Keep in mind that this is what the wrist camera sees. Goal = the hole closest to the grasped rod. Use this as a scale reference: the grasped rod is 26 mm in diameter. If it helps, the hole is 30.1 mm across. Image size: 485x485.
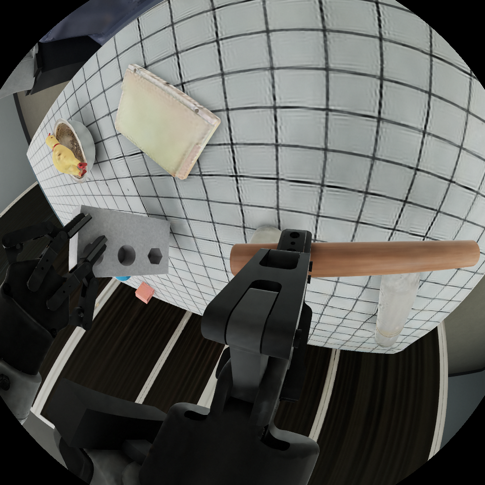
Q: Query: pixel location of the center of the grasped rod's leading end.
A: [234, 260]

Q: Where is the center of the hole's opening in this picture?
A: [126, 255]

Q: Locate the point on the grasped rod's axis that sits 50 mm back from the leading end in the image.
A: [298, 260]

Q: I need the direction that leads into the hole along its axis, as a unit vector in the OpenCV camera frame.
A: [-0.87, 0.01, 0.49]

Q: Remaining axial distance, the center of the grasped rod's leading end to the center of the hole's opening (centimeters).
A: Hard to tell from this far: probably 17.30 to 20.30 cm. A closer look would help.

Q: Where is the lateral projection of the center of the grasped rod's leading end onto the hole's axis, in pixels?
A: [235, 262]

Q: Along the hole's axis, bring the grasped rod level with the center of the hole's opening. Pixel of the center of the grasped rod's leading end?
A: [125, 253]

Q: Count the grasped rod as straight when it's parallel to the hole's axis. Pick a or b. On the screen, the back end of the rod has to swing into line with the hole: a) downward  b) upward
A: a

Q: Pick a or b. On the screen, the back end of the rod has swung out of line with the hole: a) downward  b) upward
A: b

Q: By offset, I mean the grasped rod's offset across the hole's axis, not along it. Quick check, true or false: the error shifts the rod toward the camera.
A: True

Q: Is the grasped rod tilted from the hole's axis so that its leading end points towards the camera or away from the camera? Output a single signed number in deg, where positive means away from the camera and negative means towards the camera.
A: -15
